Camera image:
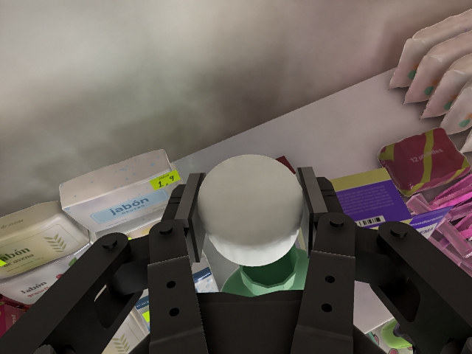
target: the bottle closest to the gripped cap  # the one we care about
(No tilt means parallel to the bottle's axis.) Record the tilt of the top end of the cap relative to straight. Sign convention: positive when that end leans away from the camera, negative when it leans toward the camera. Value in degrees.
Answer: -7°

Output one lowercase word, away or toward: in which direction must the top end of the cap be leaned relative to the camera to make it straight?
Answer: away

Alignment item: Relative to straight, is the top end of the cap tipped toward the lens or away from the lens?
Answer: The top end is tipped 7° toward the lens.

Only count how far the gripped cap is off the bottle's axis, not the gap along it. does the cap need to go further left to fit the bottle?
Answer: no

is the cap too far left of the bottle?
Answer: yes

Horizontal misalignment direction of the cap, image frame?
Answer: left
